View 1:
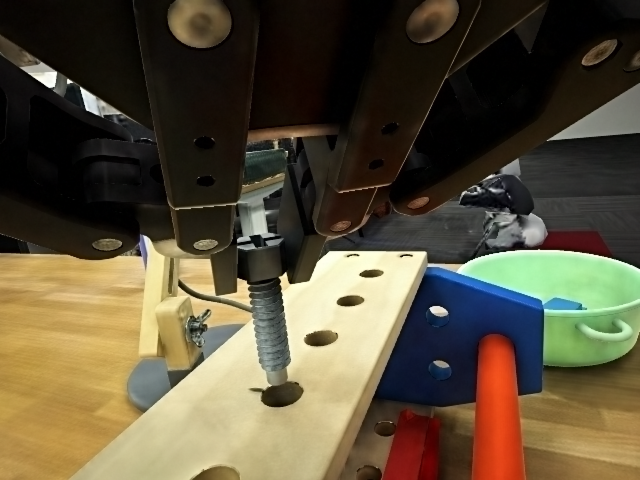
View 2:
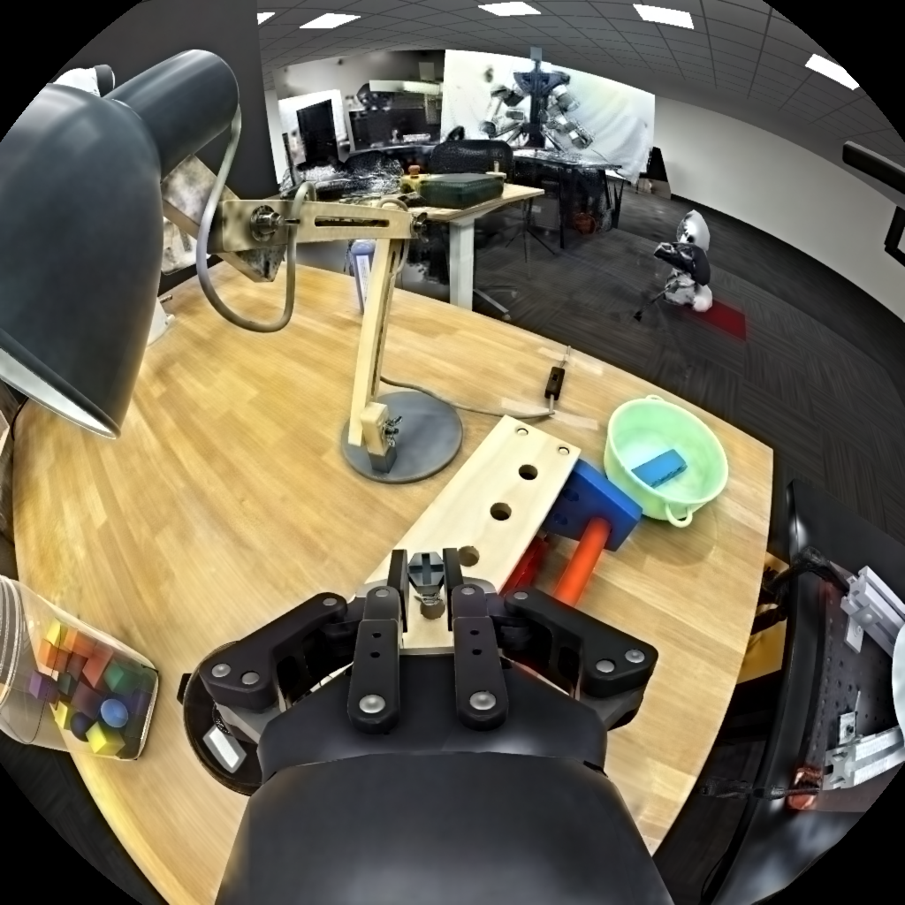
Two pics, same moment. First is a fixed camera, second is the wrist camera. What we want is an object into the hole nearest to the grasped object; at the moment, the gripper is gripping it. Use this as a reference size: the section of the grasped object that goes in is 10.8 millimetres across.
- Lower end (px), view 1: (277, 380)
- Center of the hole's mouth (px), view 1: (281, 393)
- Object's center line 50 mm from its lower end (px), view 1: (258, 244)
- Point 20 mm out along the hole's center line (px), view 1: (273, 341)
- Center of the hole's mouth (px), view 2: (432, 607)
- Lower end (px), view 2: (431, 600)
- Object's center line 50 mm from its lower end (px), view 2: (426, 569)
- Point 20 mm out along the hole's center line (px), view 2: (430, 597)
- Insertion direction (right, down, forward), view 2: [0.01, 0.65, 0.76]
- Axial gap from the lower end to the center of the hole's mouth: 3 mm
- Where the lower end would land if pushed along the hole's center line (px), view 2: (431, 602)
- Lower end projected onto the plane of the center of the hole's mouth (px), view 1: (279, 388)
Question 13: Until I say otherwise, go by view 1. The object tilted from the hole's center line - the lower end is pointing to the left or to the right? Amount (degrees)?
Left, 1 degree
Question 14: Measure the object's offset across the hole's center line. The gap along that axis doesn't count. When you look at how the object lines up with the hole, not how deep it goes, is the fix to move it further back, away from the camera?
No
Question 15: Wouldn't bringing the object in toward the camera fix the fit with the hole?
Yes
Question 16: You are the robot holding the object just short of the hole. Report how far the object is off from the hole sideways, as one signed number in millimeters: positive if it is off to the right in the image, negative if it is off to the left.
-1 mm
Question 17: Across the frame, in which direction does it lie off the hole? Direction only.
left
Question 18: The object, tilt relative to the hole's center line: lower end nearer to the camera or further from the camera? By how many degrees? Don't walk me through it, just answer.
Further, 1 degree
